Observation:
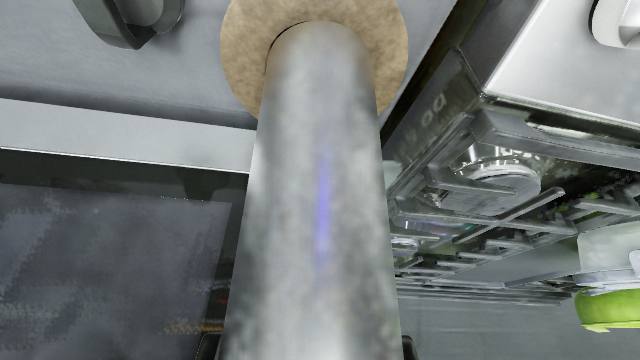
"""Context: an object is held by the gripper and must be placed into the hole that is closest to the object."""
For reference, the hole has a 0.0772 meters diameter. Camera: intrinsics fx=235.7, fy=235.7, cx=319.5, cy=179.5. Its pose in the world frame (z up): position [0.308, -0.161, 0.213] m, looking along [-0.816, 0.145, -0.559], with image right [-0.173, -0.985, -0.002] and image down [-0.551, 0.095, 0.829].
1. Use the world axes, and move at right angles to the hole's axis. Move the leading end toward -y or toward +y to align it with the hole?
+y

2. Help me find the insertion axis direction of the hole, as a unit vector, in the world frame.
[0.00, 0.00, -1.00]
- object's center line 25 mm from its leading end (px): (318, 98)

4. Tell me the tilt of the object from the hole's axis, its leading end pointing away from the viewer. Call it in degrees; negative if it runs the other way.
-9

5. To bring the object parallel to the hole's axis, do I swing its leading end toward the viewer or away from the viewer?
away
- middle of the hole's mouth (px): (314, 76)
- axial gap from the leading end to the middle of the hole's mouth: 0.7 cm
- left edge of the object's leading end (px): (268, 70)
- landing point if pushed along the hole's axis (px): (319, 66)

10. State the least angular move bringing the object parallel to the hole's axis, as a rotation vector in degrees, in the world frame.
[3, 8, 0]

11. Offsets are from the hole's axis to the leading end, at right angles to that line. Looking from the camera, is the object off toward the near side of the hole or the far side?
Near side

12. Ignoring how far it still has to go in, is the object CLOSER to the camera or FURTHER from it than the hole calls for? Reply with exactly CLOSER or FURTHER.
CLOSER
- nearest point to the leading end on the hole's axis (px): (314, 81)
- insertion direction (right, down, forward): [0.00, -0.83, 0.56]
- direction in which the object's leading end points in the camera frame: [0.02, -0.90, 0.43]
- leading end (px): (319, 72)
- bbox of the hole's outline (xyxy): [264, 21, 364, 115]
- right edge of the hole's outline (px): (364, 77)

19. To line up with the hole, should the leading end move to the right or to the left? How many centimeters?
0.4 cm left

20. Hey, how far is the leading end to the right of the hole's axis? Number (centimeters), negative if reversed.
0.4
